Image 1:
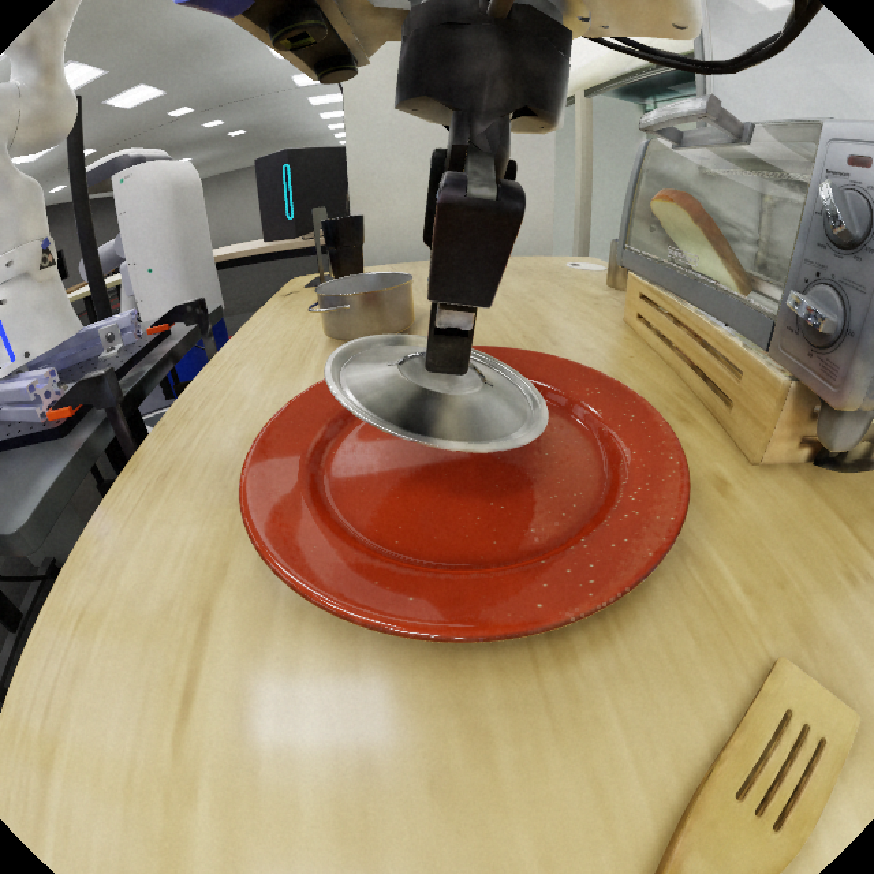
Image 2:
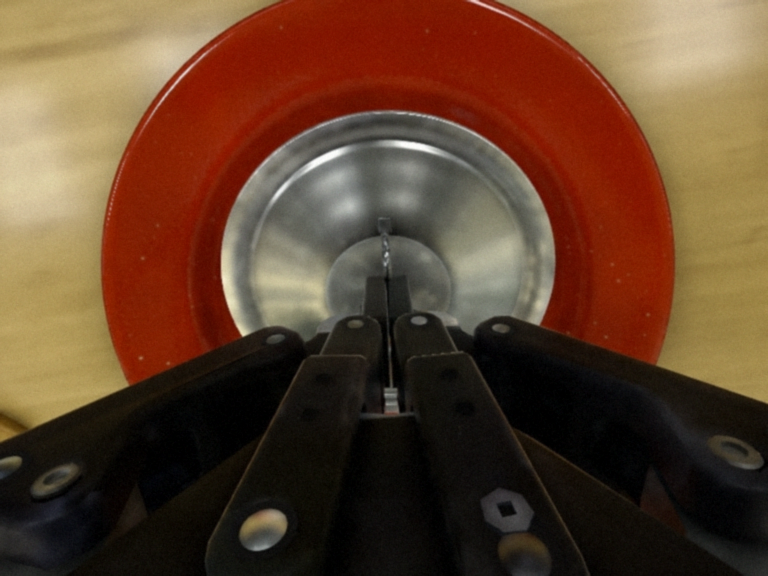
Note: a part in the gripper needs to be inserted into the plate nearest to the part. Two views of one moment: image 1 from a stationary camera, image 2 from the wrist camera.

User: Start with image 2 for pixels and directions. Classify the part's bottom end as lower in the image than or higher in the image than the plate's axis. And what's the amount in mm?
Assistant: Higher, 13 mm
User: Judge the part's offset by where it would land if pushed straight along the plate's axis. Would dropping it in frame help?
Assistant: Yes
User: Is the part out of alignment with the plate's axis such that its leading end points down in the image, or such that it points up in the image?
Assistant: Up
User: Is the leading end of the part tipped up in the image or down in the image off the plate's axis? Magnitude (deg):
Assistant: Up, 16 degrees
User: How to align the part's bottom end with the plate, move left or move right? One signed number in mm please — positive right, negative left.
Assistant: 0
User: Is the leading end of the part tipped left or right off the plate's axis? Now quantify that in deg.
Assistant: Left, 1 degree
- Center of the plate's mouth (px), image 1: (463, 426)
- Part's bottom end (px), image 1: (437, 387)
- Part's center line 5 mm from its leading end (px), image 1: (439, 379)
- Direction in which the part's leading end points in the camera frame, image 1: [-0.23, 0.80, 0.55]
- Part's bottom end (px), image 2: (387, 283)
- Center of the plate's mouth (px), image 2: (387, 301)
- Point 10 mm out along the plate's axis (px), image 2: (387, 307)
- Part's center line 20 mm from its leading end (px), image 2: (388, 310)
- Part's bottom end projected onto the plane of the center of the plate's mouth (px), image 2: (387, 273)
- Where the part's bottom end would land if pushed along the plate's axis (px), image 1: (440, 427)
